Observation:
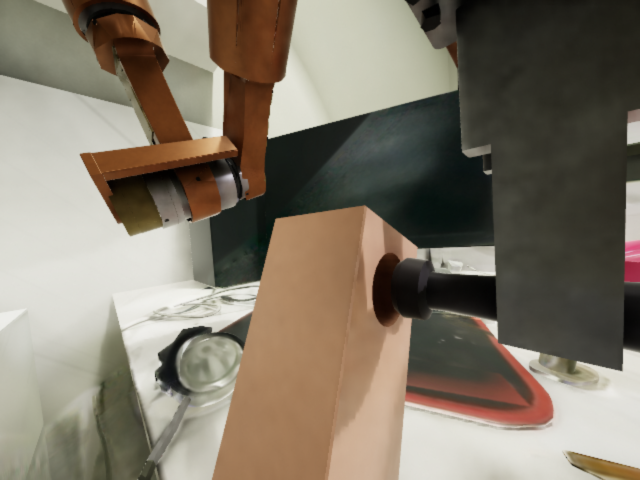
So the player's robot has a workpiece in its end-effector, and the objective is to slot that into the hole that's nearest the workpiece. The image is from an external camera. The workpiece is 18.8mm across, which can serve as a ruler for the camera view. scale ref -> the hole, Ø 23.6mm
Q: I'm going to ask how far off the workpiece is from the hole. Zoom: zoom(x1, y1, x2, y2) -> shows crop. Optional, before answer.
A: zoom(330, 160, 550, 380)
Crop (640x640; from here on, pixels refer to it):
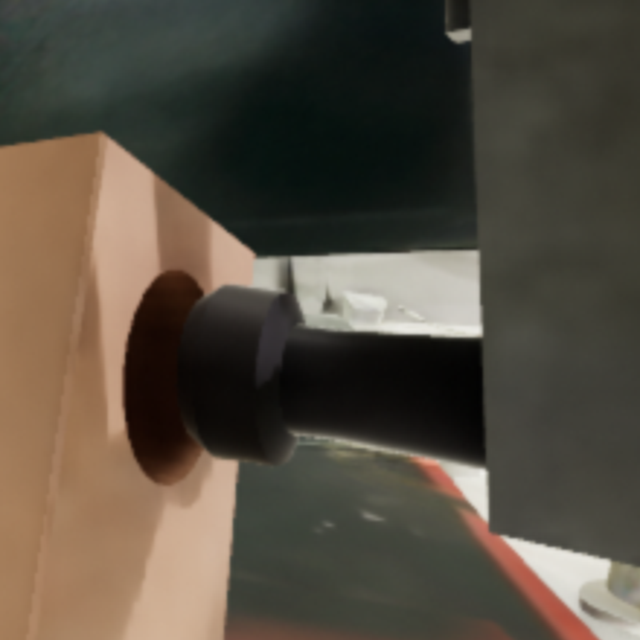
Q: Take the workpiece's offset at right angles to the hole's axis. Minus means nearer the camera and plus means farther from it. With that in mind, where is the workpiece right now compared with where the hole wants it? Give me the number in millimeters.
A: +2.1 mm
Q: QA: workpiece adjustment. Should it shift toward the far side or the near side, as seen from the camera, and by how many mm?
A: Near side, 2.1 mm
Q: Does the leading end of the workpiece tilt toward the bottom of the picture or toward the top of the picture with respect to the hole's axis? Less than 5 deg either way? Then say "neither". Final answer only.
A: neither
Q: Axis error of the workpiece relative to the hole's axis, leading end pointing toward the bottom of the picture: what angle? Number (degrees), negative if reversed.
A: -1
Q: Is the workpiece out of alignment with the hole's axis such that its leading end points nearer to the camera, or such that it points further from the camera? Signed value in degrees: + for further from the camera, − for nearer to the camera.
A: -1
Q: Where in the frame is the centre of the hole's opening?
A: (176, 375)
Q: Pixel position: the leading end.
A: (206, 367)
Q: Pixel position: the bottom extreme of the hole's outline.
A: (169, 486)
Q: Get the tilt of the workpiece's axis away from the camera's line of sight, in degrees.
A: 68
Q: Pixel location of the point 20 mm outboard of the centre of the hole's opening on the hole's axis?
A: (381, 399)
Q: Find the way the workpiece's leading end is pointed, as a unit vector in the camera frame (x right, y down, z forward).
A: [-0.75, 0.01, 0.66]
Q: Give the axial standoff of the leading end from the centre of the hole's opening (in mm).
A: 2.6
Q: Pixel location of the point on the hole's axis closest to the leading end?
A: (198, 377)
